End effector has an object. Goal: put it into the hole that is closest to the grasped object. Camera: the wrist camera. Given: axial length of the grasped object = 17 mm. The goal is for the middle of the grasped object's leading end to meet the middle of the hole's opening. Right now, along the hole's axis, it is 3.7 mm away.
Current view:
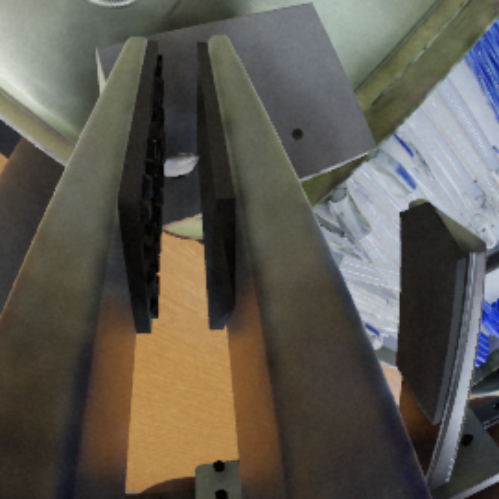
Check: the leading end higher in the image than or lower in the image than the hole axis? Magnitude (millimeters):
Lower, 1.0 mm
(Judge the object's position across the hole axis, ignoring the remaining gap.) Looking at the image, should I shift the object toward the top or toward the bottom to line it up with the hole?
Shift it toward the top of the image.
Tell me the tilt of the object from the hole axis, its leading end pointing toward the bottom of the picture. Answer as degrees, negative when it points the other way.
0
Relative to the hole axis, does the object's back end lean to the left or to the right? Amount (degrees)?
Left, 1°
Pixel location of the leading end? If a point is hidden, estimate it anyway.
[174, 172]
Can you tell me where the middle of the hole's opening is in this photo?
[178, 171]
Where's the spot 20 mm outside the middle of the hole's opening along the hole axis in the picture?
[192, 152]
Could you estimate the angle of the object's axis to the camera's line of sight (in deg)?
12°
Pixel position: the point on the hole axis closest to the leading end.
[180, 168]
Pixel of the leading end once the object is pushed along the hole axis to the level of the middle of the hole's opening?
[172, 175]
